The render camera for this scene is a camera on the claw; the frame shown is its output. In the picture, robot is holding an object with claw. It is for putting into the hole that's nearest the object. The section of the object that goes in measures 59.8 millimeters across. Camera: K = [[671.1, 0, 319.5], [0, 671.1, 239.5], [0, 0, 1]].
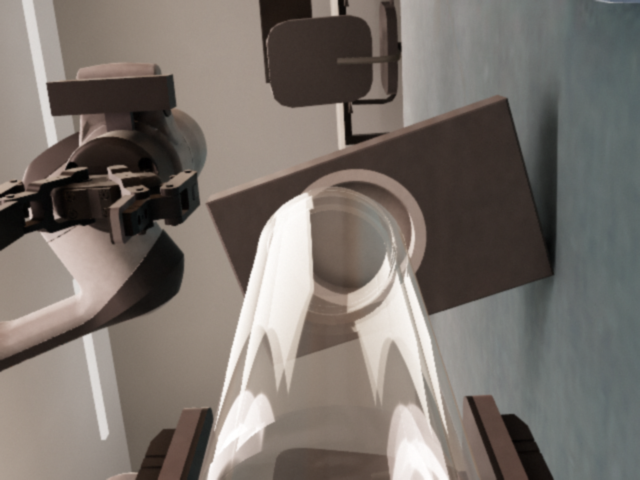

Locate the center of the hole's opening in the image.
(354,239)
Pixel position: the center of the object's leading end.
(331,244)
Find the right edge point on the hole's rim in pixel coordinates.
(414,231)
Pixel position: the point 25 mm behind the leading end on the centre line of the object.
(331,265)
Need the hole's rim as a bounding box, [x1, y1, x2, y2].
[295, 181, 414, 295]
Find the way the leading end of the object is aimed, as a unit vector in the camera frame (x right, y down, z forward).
[0.01, -0.35, 0.94]
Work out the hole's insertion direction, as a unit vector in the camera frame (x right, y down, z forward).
[-0.01, -0.29, 0.96]
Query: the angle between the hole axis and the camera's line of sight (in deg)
16.9
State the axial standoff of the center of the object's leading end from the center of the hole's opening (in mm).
21.4
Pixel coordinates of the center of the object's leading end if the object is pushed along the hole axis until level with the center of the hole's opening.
(330,232)
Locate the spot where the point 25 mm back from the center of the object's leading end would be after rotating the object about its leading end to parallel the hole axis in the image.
(332,261)
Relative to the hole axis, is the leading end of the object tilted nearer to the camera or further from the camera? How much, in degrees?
3.7° nearer
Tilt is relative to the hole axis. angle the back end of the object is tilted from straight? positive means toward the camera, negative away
-3.7°
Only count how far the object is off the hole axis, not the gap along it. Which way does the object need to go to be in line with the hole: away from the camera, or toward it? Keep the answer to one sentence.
It needs to go away from the camera.
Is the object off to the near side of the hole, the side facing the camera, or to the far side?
near
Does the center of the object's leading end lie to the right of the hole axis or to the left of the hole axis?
left
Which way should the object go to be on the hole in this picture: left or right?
right
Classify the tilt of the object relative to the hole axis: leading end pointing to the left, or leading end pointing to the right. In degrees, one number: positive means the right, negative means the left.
+1.2
